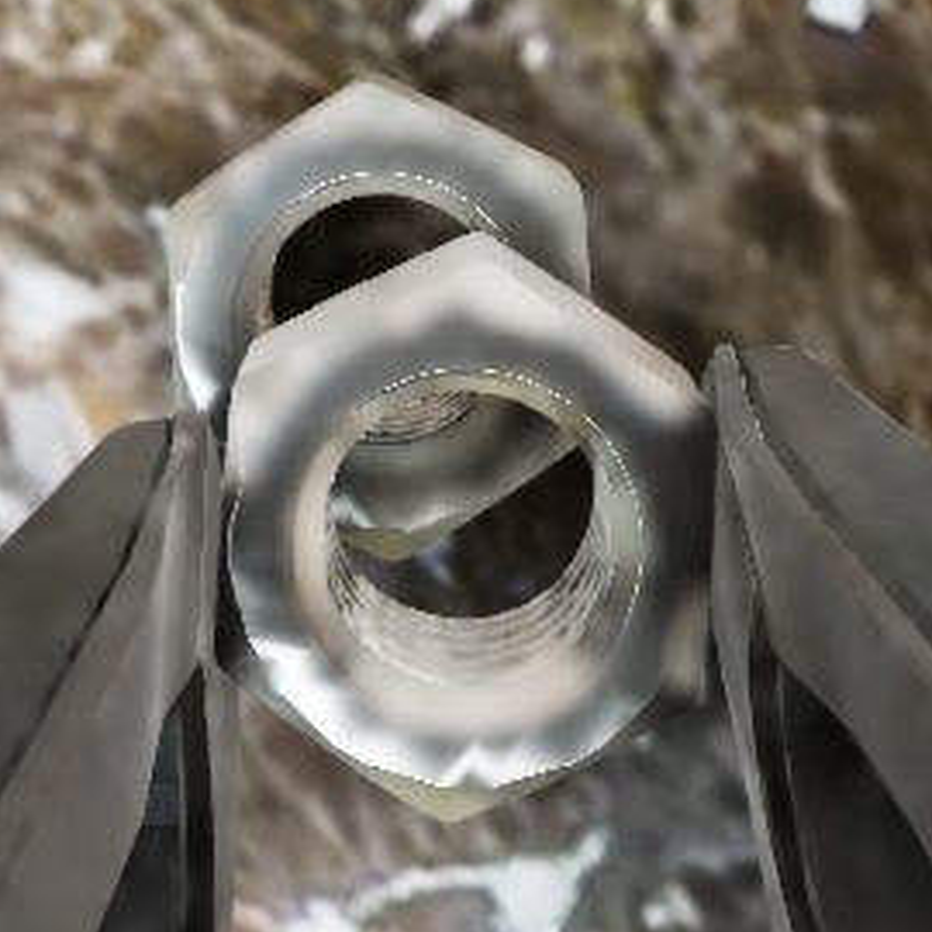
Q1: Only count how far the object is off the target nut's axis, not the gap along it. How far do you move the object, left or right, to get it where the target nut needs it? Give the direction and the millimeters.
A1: 4.4 mm left
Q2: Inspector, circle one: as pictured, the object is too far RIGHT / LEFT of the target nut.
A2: Right
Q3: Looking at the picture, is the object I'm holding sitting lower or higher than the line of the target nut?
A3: lower
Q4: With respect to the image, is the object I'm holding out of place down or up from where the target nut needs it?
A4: down
